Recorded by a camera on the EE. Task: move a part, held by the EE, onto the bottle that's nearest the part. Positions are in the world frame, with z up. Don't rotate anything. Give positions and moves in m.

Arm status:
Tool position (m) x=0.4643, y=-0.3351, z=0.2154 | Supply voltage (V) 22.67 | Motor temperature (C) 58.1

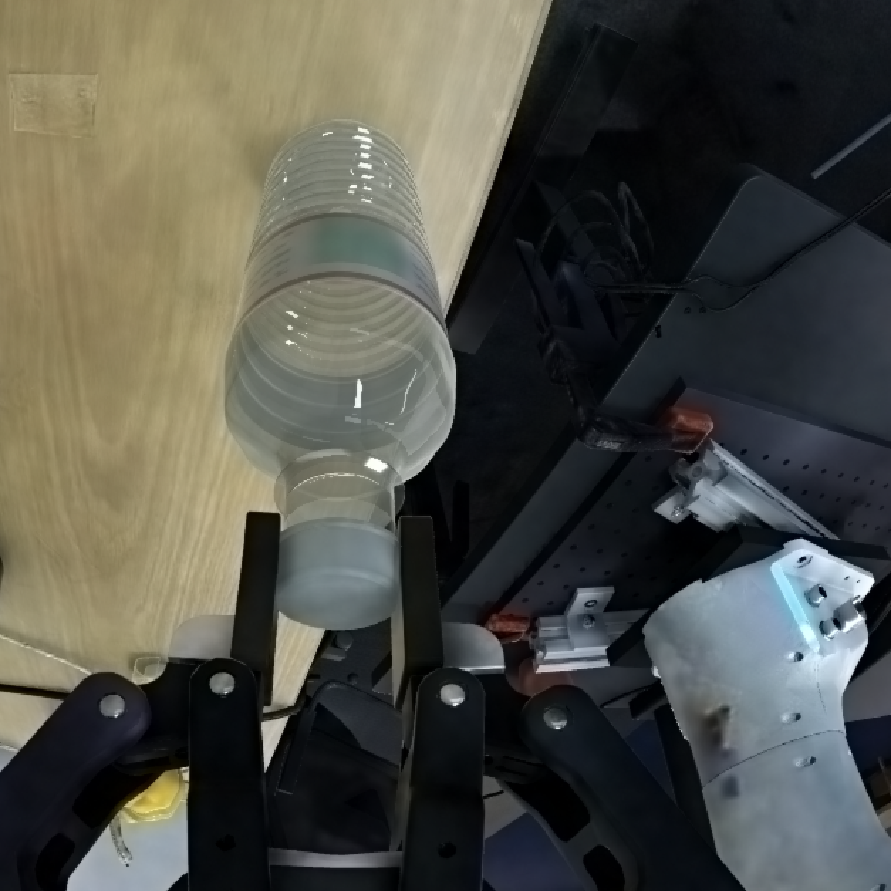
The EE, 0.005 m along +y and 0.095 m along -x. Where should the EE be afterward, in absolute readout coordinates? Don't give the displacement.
x=0.3693, y=-0.3301, z=0.2154
